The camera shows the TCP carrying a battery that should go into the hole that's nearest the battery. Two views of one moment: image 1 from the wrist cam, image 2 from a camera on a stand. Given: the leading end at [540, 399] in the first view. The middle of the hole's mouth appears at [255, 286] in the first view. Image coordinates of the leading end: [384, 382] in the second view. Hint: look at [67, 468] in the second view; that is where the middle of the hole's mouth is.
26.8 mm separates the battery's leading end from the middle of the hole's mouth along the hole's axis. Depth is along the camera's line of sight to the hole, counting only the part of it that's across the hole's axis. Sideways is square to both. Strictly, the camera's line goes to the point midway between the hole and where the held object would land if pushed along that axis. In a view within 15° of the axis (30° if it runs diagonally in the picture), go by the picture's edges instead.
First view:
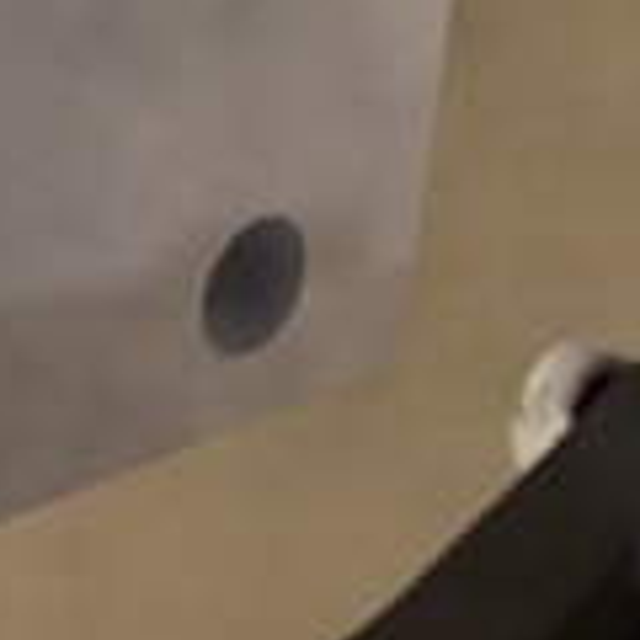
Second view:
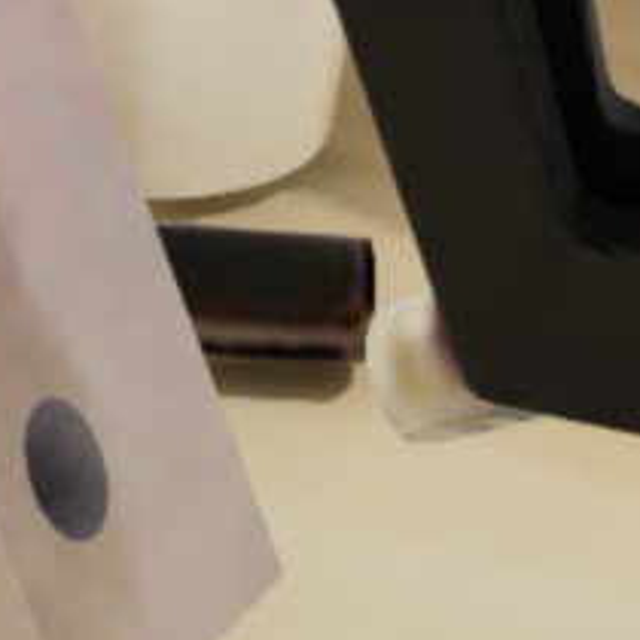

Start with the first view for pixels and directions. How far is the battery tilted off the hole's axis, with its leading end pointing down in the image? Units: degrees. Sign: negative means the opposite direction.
0

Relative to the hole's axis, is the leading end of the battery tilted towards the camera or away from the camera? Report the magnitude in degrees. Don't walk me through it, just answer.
0°

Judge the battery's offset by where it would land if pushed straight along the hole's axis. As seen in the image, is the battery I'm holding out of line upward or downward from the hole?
upward

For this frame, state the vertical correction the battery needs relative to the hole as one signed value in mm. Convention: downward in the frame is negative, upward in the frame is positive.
-0.7 mm
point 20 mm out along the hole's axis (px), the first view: [461, 376]
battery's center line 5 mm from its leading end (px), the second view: [449, 364]
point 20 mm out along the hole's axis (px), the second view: [296, 406]
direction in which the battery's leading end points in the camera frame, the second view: [-0.83, 0.25, 0.49]
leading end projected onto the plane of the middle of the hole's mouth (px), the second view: [72, 468]
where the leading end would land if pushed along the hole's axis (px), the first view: [258, 276]

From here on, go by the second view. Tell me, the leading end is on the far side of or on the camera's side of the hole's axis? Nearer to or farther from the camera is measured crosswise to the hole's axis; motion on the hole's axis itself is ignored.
far side

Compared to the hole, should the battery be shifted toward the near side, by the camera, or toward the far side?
Toward the near side, 0.8 mm.
